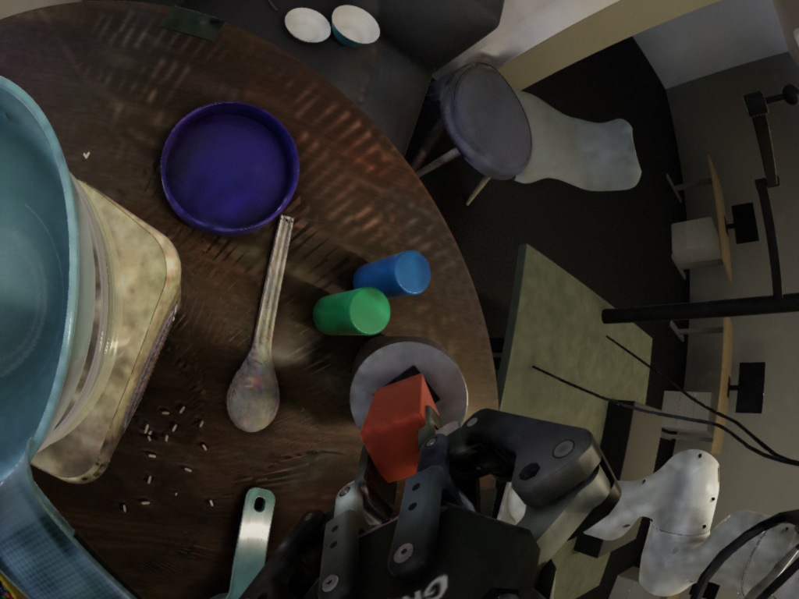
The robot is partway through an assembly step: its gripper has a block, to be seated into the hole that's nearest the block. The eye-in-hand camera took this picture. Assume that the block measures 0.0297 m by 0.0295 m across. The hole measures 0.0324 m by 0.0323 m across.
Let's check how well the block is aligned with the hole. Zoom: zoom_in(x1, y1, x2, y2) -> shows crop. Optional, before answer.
zoom_in(350, 310, 500, 460)
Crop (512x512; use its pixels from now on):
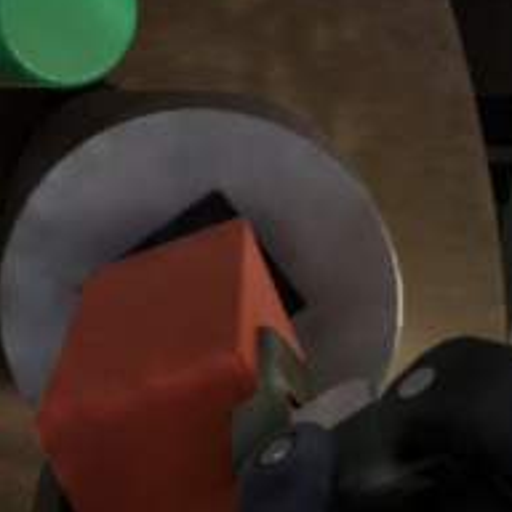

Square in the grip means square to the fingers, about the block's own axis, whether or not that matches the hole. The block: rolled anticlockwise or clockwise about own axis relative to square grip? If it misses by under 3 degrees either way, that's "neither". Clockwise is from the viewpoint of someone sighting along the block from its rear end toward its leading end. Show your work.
Across its leading end, its midline runs from x=118, y=342 to x=276, y=288
Square in the fingers, that would run from x=128, y=359 to x=266, y=270
So it's rolled about 14° clockwise
=> Clockwise

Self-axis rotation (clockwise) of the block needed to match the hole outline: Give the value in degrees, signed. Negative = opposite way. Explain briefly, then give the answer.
Across its leading end, its midline runs from x=118, y=342 to x=276, y=288
Matched to the hole, that would run from x=129, y=360 to x=265, y=269
So it's rolled about 15° clockwise
=> -15

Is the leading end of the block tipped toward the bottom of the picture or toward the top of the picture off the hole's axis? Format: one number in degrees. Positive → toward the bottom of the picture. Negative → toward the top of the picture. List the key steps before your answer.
Leading end at x=196, y=316
50 mm back along its center line: x=177, y=449
If it were straight, that would be at x=176, y=406
The difference has a component of 43.8 px toward the bottom of the picture
At about 6.71 px/mm, that's 43.8 / 6.71 = 6.5 mm
Its rear end leans asin(6.5 / 50) = 7° that way, so its leading end points toward the top of the picture
=> -7
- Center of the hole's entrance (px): x=198, y=310
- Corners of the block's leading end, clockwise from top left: x=85, y=269, x=244, y=212, x=306, y=360, x=150, y=412
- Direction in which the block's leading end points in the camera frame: [0.07, -0.11, 0.99]
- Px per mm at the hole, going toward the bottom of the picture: 5.4
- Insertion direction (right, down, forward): [0.08, 0.02, 1.00]

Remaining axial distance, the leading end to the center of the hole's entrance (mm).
Can't tell exactly when looking along the axis: about 0 to 13 mm. A look from the side would settle it.
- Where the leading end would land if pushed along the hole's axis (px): x=197, y=310
